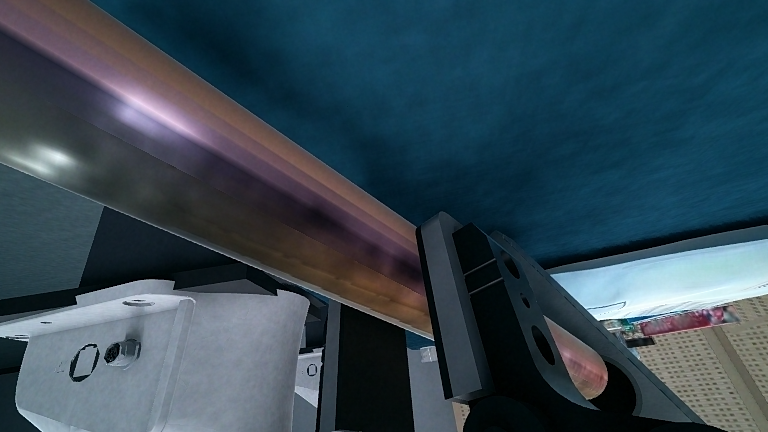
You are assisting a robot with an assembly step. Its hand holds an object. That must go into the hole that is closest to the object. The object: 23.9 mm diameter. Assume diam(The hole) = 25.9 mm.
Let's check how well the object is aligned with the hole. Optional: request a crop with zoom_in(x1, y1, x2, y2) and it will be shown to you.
zoom_in(510, 282, 660, 432)
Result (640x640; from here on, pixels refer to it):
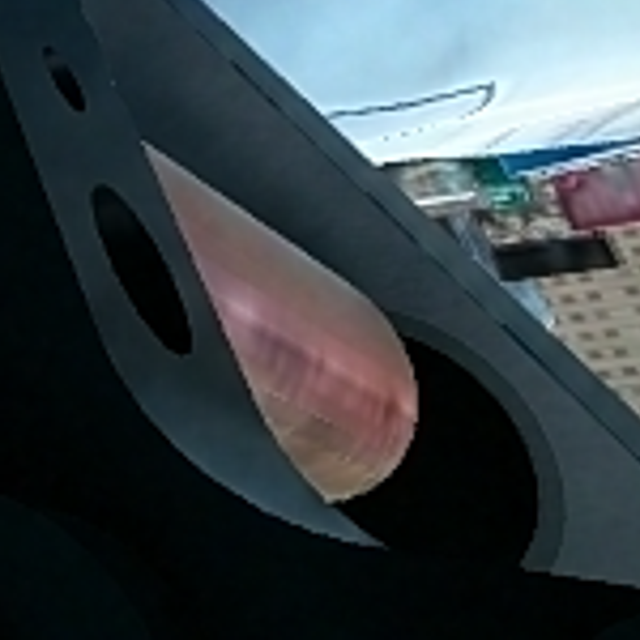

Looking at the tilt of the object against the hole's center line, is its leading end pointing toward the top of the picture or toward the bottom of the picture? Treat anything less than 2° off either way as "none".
Down

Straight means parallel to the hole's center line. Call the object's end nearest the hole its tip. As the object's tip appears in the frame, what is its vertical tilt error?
Tip tilted down

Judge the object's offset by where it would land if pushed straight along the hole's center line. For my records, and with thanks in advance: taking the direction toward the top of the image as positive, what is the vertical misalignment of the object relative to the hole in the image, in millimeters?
+7.7 mm

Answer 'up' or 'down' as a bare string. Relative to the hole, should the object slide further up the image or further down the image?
down

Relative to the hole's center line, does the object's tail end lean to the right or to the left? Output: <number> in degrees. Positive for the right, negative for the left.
-5

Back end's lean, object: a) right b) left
b
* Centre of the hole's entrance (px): (384, 458)
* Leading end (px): (294, 380)
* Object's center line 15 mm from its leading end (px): (240, 350)
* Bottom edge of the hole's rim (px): (414, 600)
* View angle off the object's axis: 19°
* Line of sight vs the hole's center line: 12°

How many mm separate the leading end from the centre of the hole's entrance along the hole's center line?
Can't tell exactly when looking along the axis: roughly 0 to 14 mm. A side view would settle it.
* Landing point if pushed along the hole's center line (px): (307, 375)
